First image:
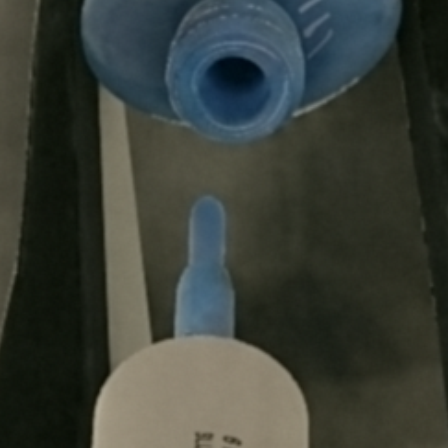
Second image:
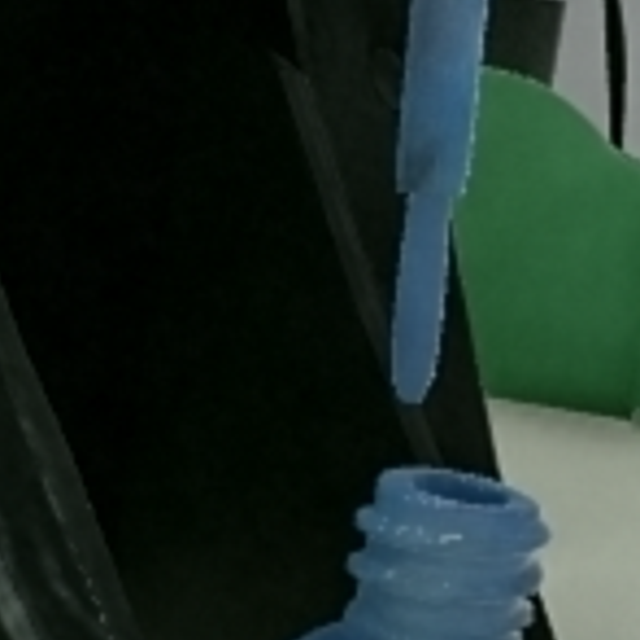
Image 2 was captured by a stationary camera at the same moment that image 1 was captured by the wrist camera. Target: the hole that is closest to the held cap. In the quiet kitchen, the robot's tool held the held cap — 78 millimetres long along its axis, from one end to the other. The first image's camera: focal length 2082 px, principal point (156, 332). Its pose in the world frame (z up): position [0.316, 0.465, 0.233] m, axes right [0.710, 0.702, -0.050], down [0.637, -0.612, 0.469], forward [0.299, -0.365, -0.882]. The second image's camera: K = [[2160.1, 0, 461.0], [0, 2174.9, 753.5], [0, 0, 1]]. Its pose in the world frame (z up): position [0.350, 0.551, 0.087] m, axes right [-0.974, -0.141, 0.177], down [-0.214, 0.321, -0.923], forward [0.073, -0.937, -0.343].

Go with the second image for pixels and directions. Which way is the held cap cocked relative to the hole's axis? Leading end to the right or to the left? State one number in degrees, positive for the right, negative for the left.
4
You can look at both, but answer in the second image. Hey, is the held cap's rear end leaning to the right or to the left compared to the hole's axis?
Left
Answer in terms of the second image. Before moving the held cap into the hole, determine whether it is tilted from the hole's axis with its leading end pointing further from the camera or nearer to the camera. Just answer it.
Nearer
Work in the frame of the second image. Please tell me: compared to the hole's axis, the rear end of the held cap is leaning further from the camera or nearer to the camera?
Further
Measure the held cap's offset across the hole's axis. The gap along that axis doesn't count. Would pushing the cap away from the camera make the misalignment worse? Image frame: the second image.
Yes
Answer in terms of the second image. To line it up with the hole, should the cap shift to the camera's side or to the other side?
the camera's side
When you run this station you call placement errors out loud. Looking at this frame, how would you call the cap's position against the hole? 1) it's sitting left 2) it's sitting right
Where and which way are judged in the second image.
1
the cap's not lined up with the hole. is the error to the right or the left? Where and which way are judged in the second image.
to the left
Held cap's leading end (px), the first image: (208, 202)
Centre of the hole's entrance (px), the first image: (234, 90)
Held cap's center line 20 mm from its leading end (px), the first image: (204, 322)
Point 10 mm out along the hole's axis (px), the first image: (232, 132)
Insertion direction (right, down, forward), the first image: [0.05, -0.47, 0.88]
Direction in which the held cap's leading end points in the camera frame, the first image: [0.04, -0.56, 0.83]
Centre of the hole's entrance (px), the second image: (460, 490)
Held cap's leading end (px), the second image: (409, 400)
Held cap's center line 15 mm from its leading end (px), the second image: (432, 172)
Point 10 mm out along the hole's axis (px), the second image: (488, 336)
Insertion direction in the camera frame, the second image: [-0.18, 0.92, 0.34]
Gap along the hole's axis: 3.3 mm
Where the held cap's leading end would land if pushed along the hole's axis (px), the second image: (401, 448)
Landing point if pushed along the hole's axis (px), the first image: (209, 188)
